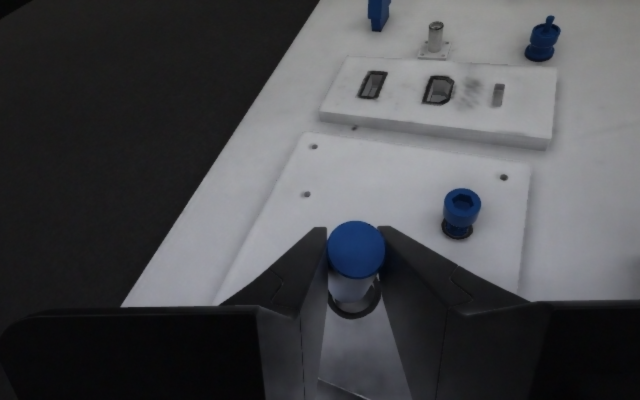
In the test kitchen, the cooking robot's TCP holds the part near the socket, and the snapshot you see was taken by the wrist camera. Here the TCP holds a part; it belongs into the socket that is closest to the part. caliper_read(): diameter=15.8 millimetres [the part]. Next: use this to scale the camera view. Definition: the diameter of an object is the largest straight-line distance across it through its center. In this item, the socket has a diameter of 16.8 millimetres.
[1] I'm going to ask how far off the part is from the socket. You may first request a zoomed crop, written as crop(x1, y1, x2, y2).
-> crop(280, 170, 440, 330)
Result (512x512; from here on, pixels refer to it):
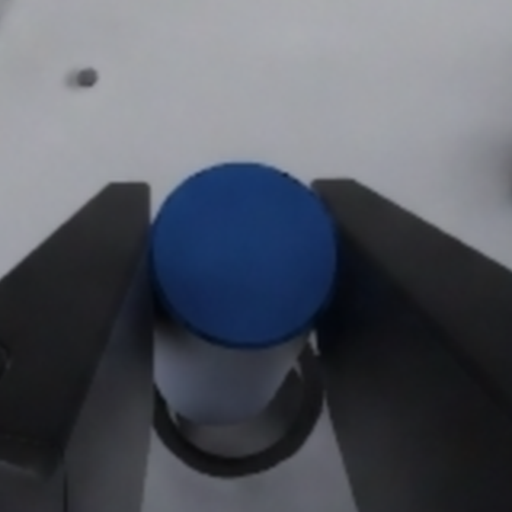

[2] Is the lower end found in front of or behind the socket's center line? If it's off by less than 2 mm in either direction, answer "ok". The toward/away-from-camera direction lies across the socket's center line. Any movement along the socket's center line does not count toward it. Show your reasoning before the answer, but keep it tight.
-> Lower end at (216, 360), socket at (233, 387)
Gap along the axis ≈ 2.7 mm
Pushed straight in, it lands at (219, 368)
Its miss has a component of 22.6 px away from the viewer
Scale that way ≈ 7.87 px/mm
Offset = 22.6 / 7.87 = 2.9 mm
Answer: behind

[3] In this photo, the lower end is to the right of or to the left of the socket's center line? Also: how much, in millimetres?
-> 0.8 mm left

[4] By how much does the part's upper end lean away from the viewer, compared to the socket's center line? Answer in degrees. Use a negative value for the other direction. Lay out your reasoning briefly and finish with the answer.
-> Lower end at (216, 360)
30 mm back along its center line: (231, 304)
If it were straight, that would be at (175, 252)
The difference has a component of 64.4 px toward the viewer
At about 9.25 px/mm, that's 64.4 / 9.25 = 7.0 mm
Its upper end leans asin(7.0 / 30) = 13° that way, so its lower end points away from the viewer
Answer: -13

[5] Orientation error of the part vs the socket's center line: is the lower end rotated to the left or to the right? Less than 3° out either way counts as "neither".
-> left

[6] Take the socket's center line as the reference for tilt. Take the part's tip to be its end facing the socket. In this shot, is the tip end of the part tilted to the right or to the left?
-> It's tilted to the left.
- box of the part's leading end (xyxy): [151, 295, 282, 427]
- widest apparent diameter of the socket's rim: 138 px
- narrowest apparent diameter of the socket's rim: 134 px
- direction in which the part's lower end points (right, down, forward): [0.03, 0.39, 0.92]
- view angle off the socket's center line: 21°
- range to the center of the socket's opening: 14.4 cm
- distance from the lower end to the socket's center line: 3.0 mm
